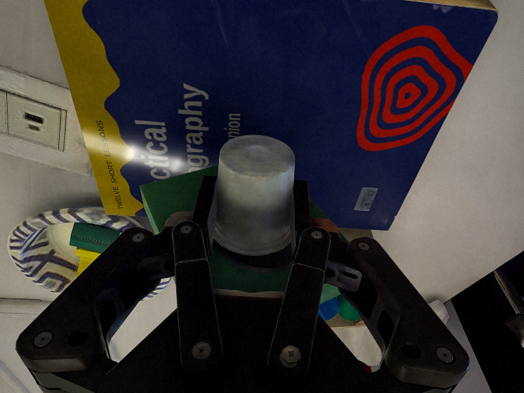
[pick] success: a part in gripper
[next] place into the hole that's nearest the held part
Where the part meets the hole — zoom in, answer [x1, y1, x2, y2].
[160, 150, 360, 350]
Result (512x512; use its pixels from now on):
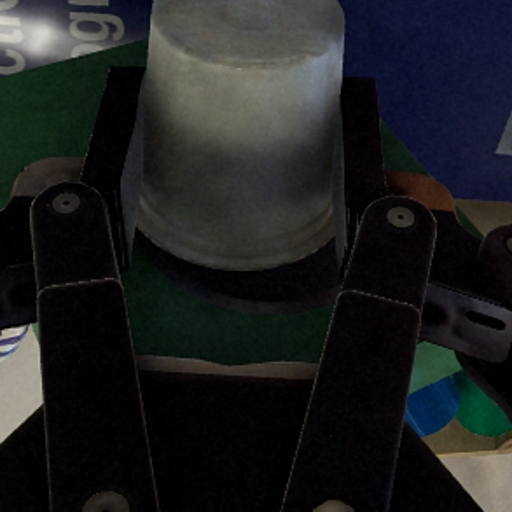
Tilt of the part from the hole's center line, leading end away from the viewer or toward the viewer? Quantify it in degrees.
3° toward
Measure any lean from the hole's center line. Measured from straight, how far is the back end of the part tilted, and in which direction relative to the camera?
3°, away from the camera
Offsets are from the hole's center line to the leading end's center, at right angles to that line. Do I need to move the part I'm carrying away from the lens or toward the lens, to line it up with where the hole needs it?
I need to move it toward the lens.
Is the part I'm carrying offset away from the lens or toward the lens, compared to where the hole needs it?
It's offset away from the lens.
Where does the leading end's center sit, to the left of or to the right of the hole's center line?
Left
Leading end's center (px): [236, 182]
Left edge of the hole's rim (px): [145, 193]
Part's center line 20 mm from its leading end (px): [241, 112]
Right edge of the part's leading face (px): [351, 192]
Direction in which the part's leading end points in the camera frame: [-0.07, 0.76, 0.64]
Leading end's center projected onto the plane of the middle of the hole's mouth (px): [236, 188]
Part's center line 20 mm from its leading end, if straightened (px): [241, 115]
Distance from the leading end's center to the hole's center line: 8 mm
